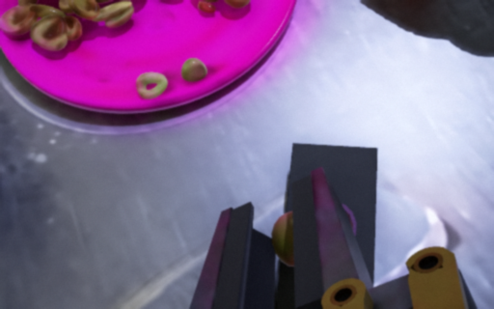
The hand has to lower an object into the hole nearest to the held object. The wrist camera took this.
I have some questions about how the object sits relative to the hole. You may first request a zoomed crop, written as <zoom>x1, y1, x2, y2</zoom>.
<zoom>190, 129, 370, 309</zoom>
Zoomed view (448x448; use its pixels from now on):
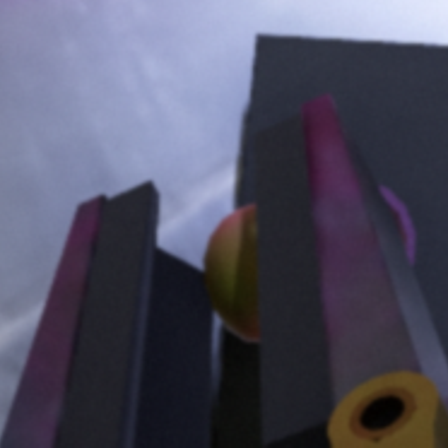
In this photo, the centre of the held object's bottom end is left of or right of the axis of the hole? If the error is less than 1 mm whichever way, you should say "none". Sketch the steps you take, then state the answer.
Lower end at [265, 274], hole at [350, 253]
Gap along the axis ≈ 18.9 mm
Pushed straight in, it lands at [270, 307]
Its miss has a component of 82.7 px left
Scale that way ≈ 6.26 px/mm
Offset = 82.7 / 6.26 = 13.2 mm
Answer: Left
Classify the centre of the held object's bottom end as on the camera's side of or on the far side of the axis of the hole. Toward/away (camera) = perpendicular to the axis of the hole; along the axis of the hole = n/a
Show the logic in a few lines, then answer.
Lower end at [265, 274], hole at [350, 253]
Gap along the axis ≈ 18.9 mm
Pushed straight in, it lands at [270, 307]
Its miss has a component of 51.5 px towards the camera
Scale that way ≈ 6.07 px/mm
Offset = 51.5 / 6.07 = 8.5 mm
Answer: Camera's side
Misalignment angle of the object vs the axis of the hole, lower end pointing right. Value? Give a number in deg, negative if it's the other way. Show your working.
Lower end at [265, 274]
10 mm back along its center line: [256, 257]
If it were straight, that would be at [261, 254]
The difference has a component of 5.9 px left
At about 7.15 px/mm, that's 5.9 / 7.15 = 0.8 mm
Its rear end leans asin(0.8 / 10) = 5° that way, so its lower end points right
Answer: 5
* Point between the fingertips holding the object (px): [233, 218]
